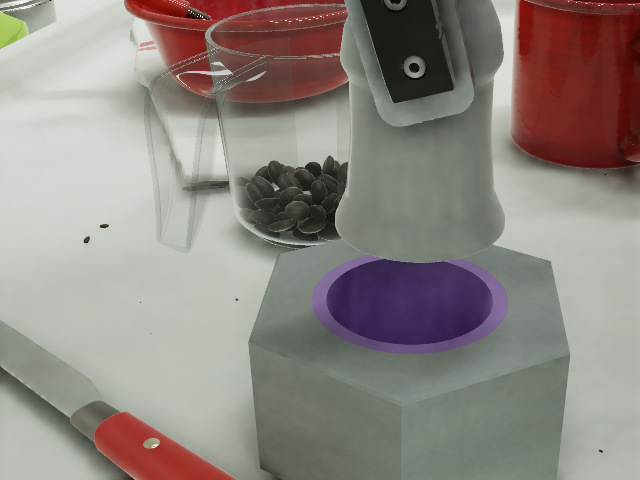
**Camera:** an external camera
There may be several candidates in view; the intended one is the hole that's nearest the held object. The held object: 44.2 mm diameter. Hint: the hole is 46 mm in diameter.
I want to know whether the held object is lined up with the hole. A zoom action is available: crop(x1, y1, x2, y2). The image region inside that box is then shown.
crop(200, 100, 560, 460)
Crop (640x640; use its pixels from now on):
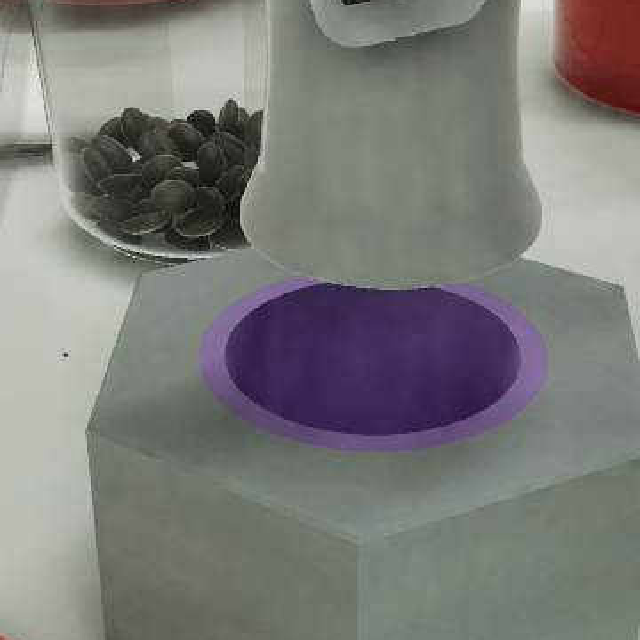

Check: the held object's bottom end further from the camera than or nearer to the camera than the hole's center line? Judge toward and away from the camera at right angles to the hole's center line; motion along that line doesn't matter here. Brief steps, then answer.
Lower end at [389, 219], hole at [371, 350]
Gap along the axis ≈ 23.9 mm
Pushed straight in, it lands at [387, 357]
Its miss has a component of 6.1 px nearer to the camera
Scale that way ≈ 3.38 px/mm
Offset = 6.1 / 3.38 = 1.8 mm
Answer: Nearer

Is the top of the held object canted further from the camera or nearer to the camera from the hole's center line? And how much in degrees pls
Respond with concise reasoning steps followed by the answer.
If it were straight, the held object would be seen about 63° from end-on
It's seen about 64° from end-on
Its top leans 64 - 63 = 1° further from the camera, so its lower end points nearer to the camera
Answer: 1° further
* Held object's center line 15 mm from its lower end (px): [390, 126]
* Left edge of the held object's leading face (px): [240, 218]
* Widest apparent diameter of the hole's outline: 296 px
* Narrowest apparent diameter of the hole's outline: 155 px
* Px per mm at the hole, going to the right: 6.4
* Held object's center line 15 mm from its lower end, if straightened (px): [390, 126]
